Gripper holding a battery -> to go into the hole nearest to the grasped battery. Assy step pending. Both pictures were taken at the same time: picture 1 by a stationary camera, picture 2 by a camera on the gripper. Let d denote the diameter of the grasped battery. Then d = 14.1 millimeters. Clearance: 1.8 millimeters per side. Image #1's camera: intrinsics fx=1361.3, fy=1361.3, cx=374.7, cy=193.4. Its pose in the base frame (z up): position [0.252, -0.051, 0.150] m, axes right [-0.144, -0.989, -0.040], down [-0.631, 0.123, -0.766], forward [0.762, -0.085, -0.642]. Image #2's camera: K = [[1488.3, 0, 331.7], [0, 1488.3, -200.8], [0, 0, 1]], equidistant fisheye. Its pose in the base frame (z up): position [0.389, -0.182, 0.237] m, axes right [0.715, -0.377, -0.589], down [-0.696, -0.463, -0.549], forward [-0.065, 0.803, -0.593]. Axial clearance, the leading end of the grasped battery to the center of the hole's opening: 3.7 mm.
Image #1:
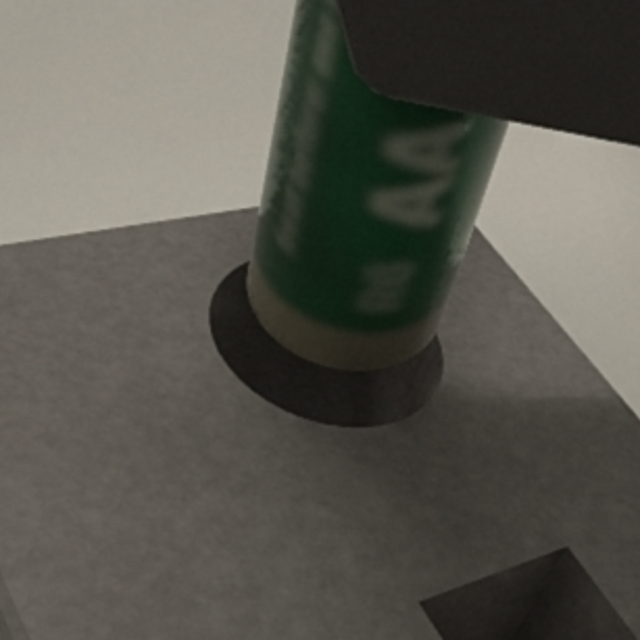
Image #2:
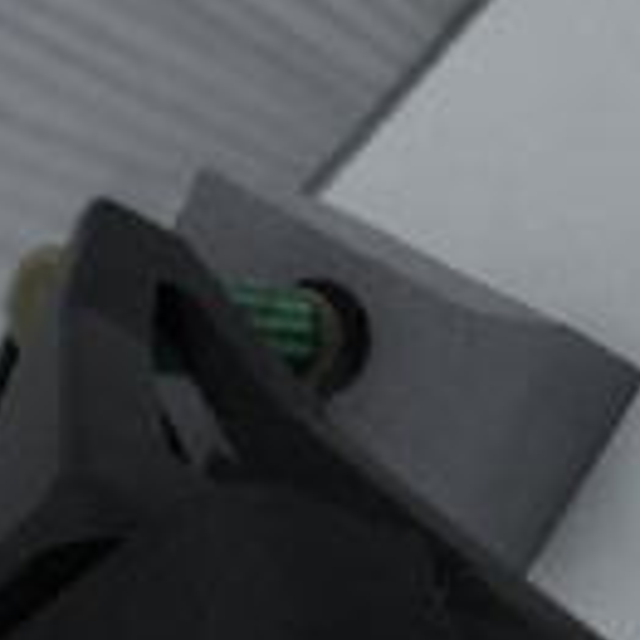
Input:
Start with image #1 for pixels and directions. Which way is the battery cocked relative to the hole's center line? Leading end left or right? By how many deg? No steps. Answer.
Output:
4° right
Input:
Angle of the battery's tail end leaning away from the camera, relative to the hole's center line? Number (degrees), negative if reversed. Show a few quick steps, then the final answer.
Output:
If it were straight, the battery would be seen about 50° from end-on
It's seen about 41° from end-on
Its tail end leans 50 - 41 = 9° closer to the camera, so its leading end points farther from the camera
Final answer: -9
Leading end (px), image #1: (344, 297)
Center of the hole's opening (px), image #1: (328, 334)
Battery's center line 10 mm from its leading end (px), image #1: (369, 201)
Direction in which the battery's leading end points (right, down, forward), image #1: [-0.18, 0.69, 0.70]
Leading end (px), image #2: (302, 339)
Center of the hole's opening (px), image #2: (313, 339)
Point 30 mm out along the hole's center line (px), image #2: (206, 327)
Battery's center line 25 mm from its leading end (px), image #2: (182, 323)
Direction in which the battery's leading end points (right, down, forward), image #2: [0.59, 0.35, 0.73]
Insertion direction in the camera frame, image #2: [0.43, 0.36, 0.83]
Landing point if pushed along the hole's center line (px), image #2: (314, 340)
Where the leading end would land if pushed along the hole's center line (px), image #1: (330, 334)
